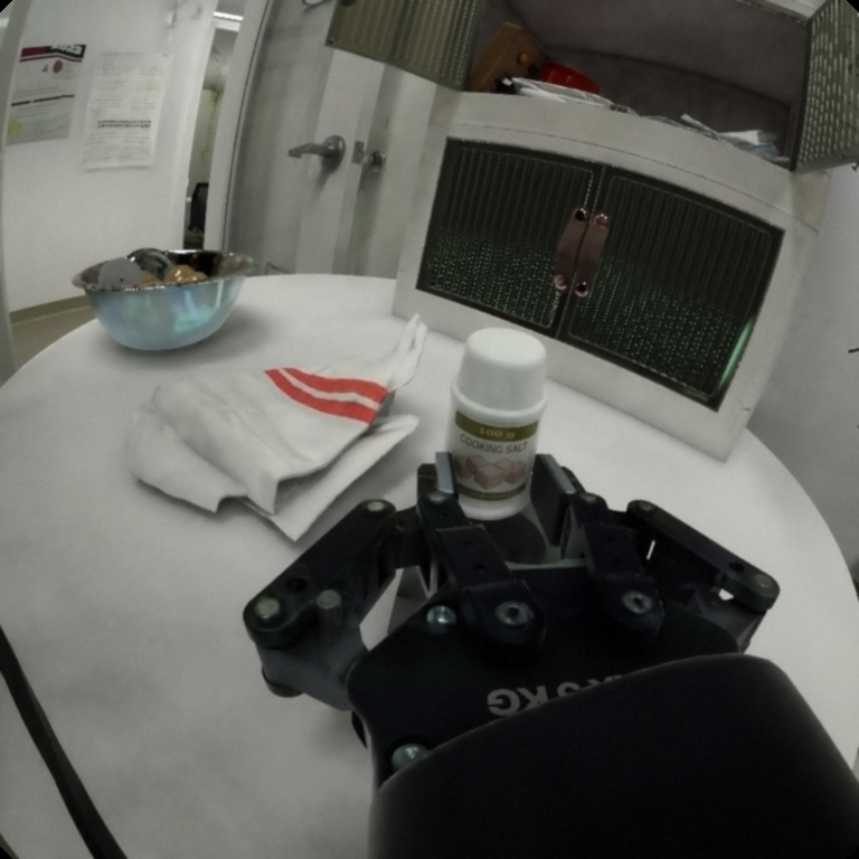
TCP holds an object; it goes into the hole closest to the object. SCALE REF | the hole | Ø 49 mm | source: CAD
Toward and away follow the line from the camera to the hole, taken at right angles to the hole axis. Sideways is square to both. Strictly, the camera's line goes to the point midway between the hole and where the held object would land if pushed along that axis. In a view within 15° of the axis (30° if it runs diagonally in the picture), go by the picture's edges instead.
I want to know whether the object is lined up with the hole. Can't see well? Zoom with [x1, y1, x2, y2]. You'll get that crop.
[250, 270, 640, 660]
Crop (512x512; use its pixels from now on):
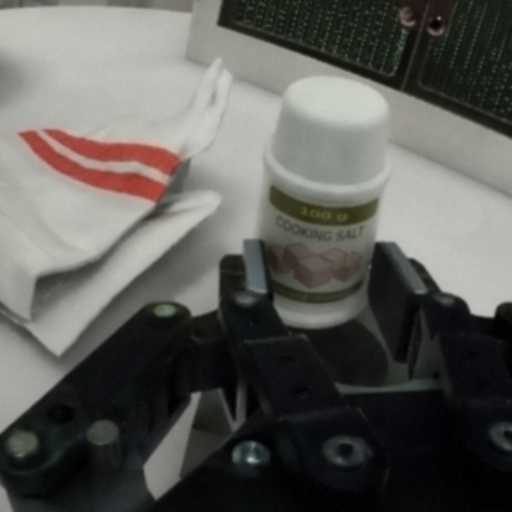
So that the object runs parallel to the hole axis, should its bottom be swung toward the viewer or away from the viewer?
toward
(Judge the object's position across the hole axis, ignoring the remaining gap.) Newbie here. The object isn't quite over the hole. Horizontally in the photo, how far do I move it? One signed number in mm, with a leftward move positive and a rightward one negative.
-14 mm
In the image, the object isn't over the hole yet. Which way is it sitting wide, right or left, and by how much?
Left, 14 mm
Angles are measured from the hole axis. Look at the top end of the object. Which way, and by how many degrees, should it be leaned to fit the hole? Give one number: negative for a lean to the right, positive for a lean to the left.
-6°
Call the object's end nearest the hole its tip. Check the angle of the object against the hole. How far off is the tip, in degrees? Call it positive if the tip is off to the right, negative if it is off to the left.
+6°
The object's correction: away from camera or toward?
Toward the camera.
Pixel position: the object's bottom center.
(306, 280)
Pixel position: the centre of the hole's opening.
(323, 351)
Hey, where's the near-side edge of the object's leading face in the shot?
(287, 326)
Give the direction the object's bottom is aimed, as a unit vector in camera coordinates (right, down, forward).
[-0.04, 0.80, 0.60]
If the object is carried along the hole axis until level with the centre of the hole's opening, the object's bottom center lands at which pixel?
(292, 319)
